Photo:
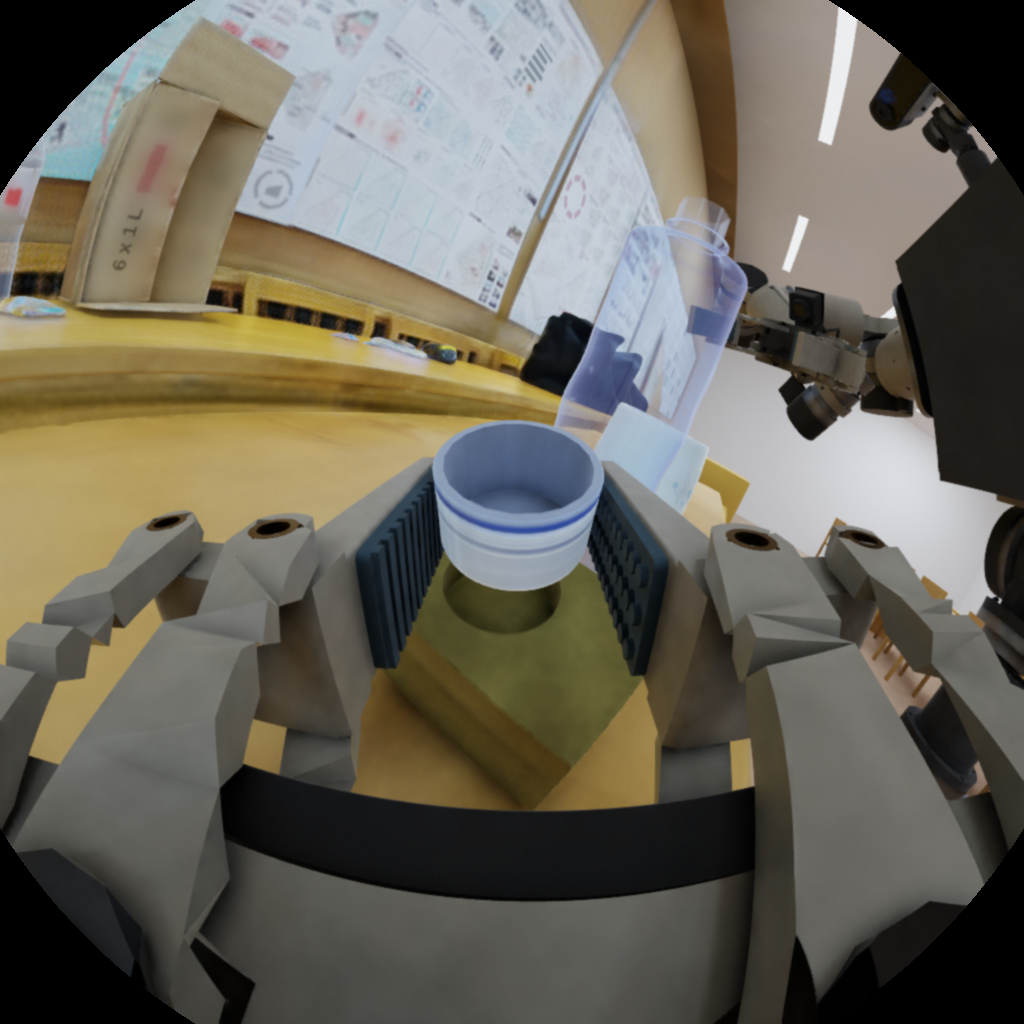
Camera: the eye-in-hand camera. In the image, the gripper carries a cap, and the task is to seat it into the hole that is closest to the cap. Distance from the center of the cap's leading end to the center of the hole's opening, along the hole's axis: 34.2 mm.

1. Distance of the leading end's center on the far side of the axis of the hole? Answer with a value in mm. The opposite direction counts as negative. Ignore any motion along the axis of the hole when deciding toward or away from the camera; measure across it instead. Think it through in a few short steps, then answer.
Leading end at (514, 536), hole at (502, 584)
Gap along the axis ≈ 34.2 mm
Pushed straight in, it lands at (500, 623)
Its miss has a component of 38.6 px to the near side
Scale that way ≈ 2.58 px/mm
Offset = 38.6 / 2.58 = 15.0 mm
=> -15.0
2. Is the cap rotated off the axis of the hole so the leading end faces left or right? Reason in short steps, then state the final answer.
Leading end at (514, 536)
20 mm back along its center line: (518, 465)
If it were straight, that would be at (525, 462)
The difference has a component of 6.1 px left
At about 5.03 px/mm, that's 6.1 / 5.03 = 1.2 mm
Its back end leans asin(1.2 / 20) = 3° that way, so its leading end points right
=> right
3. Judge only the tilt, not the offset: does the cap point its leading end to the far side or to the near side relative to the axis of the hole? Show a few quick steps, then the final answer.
If it were straight, the cap would be seen about 48° from end-on
It's seen about 44° from end-on
Its back end leans 48 - 44 = 4° to the near side, so its leading end points to the far side
=> far side
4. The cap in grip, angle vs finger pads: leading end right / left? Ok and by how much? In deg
2° left
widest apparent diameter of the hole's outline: 119 px
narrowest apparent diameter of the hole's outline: 89 px
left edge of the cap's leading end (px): (444, 528)
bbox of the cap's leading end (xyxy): [442, 490, 584, 594]
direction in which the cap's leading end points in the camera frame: [-0.04, 0.74, 0.68]
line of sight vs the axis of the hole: 41°
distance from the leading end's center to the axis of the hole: 15.0 mm
